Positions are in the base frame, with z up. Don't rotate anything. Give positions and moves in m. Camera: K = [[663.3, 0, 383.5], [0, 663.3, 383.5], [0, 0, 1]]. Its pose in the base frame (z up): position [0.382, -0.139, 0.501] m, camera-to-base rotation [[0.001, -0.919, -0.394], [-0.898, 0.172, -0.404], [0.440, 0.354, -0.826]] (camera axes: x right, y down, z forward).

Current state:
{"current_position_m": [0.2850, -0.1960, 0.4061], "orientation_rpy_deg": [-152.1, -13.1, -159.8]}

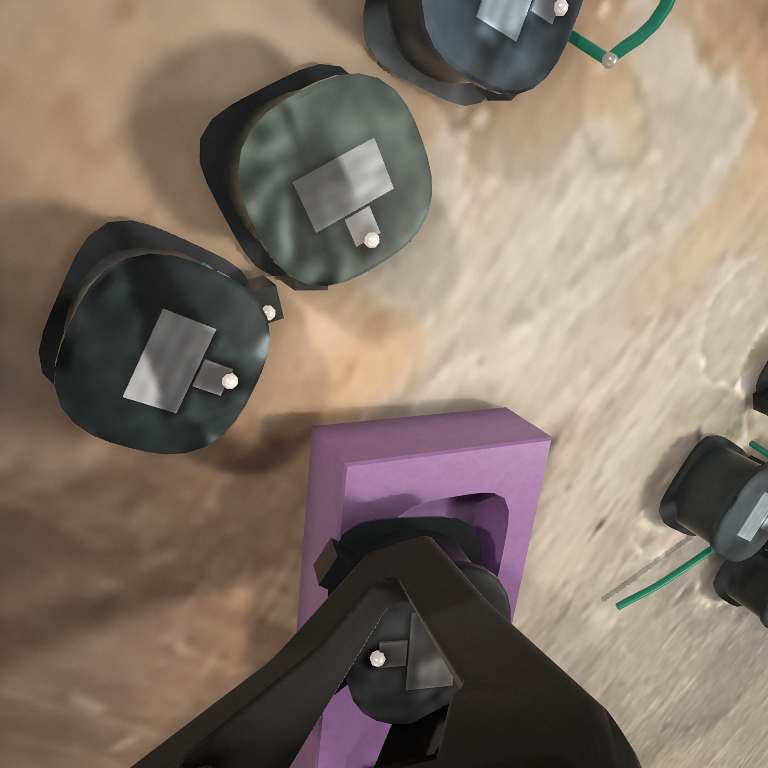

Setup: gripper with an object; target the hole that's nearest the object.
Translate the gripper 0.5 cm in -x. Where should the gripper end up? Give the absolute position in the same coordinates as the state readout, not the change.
[0.2800, -0.1960, 0.4061]
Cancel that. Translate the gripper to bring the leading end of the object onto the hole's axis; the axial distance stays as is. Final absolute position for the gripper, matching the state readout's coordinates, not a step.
[0.2813, -0.2115, 0.4061]
